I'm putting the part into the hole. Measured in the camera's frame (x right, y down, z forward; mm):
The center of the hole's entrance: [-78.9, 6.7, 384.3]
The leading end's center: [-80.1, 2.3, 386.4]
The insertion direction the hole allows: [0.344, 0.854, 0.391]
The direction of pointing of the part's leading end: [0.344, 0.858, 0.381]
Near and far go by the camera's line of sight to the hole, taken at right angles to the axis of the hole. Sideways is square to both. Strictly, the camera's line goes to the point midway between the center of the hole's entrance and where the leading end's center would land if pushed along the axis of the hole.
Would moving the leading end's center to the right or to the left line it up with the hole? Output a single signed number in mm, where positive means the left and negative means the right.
1.3

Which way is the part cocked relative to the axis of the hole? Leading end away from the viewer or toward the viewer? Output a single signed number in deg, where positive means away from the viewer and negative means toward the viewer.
-1

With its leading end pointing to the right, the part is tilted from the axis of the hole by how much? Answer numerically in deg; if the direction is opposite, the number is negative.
0

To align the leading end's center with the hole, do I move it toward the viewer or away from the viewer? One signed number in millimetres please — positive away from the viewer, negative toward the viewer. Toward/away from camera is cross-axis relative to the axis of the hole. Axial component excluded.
-3.5
